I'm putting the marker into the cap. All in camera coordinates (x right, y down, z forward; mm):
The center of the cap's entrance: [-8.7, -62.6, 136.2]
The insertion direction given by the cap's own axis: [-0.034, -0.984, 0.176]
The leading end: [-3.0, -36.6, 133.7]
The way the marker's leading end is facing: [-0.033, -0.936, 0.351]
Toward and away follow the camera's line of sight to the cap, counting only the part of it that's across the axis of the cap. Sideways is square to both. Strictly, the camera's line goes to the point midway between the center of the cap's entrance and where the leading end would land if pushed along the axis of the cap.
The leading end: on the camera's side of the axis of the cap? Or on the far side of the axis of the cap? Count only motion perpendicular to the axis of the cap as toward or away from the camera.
Far side
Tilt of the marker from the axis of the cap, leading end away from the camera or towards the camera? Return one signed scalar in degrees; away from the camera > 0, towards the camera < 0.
+10
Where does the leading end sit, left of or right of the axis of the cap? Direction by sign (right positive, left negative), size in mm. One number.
+5
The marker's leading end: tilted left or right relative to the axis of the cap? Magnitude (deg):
0°
